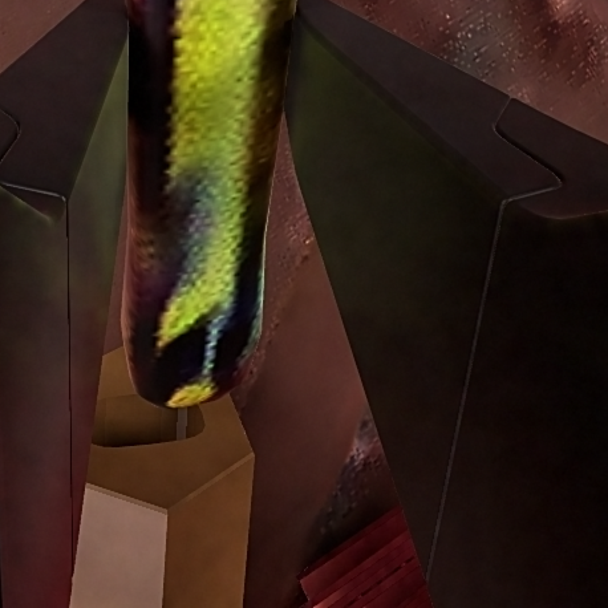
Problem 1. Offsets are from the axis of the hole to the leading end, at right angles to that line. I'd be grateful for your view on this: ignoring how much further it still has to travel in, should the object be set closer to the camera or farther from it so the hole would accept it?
farther
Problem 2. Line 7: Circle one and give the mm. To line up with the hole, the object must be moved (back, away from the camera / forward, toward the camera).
Back, away from the camera, 13.9 mm
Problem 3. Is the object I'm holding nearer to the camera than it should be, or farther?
It's nearer than it should be.
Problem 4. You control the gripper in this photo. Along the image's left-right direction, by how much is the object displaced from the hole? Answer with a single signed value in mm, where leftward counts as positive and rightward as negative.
-6.7 mm
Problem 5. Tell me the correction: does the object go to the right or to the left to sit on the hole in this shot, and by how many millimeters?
To the left, 6.7 millimeters
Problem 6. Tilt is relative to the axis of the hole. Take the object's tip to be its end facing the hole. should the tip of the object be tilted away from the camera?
no
